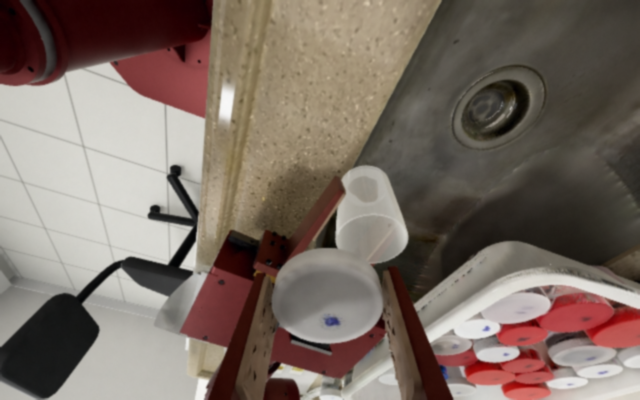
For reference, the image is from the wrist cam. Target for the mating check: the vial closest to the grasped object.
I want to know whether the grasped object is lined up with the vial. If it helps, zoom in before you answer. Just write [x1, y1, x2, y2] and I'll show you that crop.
[140, 110, 430, 400]
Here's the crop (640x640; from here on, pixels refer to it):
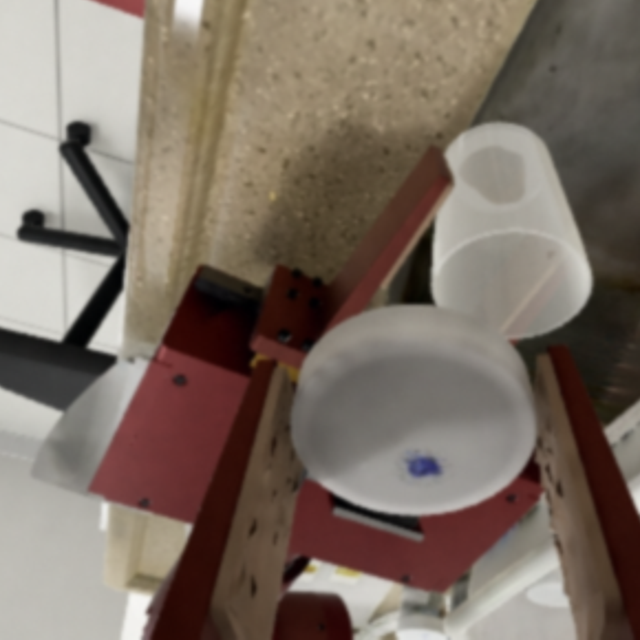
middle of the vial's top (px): (510, 289)
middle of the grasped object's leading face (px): (413, 397)
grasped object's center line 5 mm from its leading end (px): (413, 418)
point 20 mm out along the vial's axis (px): (518, 357)
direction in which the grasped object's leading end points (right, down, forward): [0.02, -0.43, 0.90]
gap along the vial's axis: 37.7 mm
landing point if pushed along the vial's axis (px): (421, 257)
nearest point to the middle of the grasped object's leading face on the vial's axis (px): (527, 432)

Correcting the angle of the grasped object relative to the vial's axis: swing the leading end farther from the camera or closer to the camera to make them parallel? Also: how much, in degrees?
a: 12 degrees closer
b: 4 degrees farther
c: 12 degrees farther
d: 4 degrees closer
a

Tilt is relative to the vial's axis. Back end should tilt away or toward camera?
away

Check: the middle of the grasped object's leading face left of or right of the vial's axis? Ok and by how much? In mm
left, 21.6 mm

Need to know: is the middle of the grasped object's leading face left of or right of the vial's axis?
left

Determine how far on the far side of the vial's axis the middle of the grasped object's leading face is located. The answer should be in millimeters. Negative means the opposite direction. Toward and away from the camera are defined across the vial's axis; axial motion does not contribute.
-11.9

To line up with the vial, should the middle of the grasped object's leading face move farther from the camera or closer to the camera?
farther
